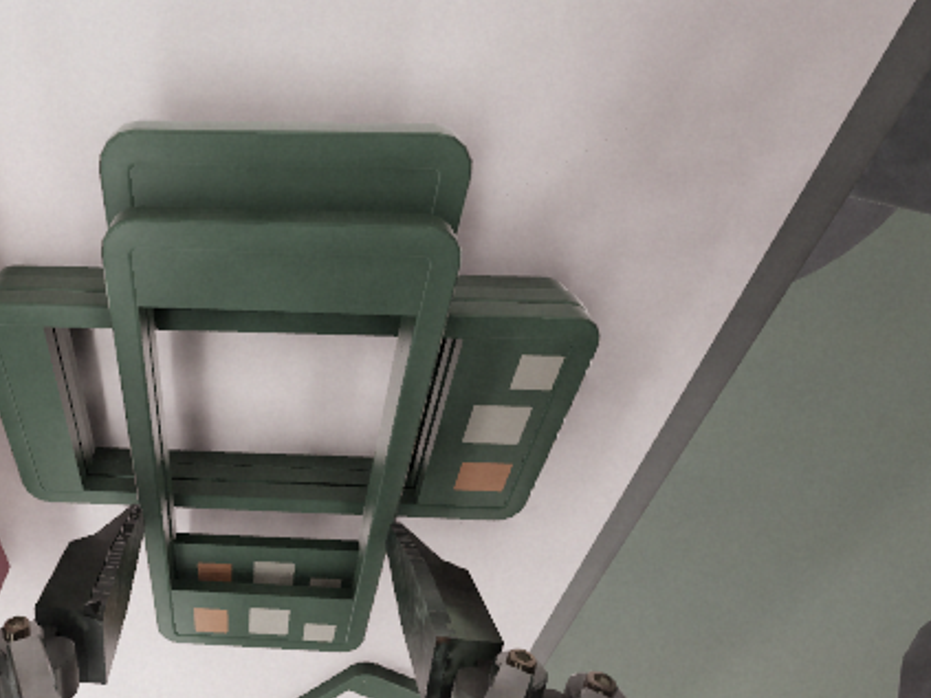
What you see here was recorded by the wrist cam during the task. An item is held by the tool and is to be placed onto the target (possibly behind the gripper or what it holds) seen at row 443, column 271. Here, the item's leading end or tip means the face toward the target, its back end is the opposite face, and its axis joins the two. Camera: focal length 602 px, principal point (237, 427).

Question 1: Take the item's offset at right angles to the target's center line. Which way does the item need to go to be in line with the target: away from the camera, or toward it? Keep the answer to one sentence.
It needs to go toward the camera.

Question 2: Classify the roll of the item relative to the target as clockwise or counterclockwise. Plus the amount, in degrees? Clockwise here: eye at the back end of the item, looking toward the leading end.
0°

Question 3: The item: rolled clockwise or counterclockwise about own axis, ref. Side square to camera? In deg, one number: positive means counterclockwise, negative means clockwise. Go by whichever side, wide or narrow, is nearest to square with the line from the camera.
-1

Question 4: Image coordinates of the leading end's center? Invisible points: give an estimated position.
(267, 483)

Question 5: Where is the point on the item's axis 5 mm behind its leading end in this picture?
(266, 495)

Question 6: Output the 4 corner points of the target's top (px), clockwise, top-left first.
(88, 127), (486, 131), (368, 612), (161, 602)

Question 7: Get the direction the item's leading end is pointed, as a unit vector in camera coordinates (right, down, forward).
[0.06, -0.64, 0.76]

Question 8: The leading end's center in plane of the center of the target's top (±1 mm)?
Yes

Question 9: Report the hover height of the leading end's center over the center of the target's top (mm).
1.0

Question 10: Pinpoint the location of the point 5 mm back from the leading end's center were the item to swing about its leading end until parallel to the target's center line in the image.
(267, 495)

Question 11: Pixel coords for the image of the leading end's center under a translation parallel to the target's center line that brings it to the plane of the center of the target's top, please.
(267, 480)
